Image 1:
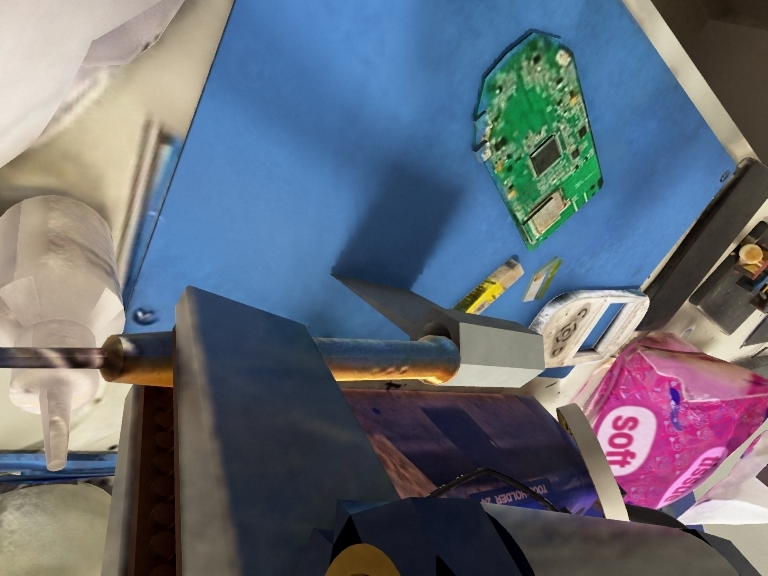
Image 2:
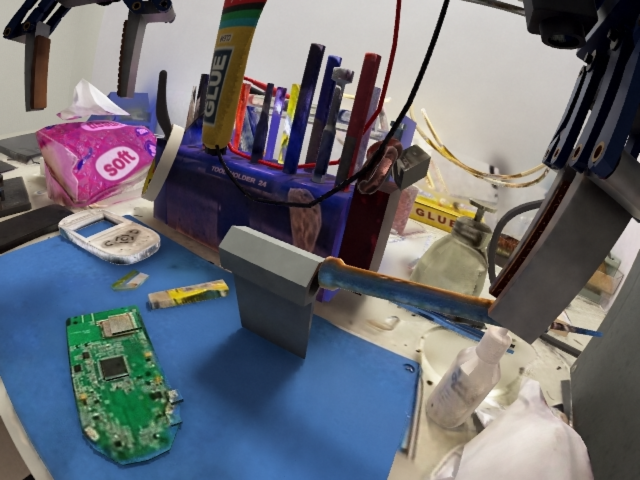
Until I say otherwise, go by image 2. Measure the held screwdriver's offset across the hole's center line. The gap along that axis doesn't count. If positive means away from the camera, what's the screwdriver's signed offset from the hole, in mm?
-3.6 mm
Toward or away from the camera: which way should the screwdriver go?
Away from the camera
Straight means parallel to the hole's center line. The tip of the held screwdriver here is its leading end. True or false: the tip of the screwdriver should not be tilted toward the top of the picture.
False
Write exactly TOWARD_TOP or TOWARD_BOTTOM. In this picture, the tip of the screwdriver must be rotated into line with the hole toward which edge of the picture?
TOWARD_TOP
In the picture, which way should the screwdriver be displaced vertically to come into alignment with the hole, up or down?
Down
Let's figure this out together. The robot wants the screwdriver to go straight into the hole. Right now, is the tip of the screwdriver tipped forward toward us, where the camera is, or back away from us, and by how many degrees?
Back away from us, 12 degrees.
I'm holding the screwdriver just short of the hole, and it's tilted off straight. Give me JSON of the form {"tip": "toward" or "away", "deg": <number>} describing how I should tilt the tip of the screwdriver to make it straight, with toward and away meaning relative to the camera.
{"tip": "toward", "deg": 12}
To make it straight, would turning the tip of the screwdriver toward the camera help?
Yes
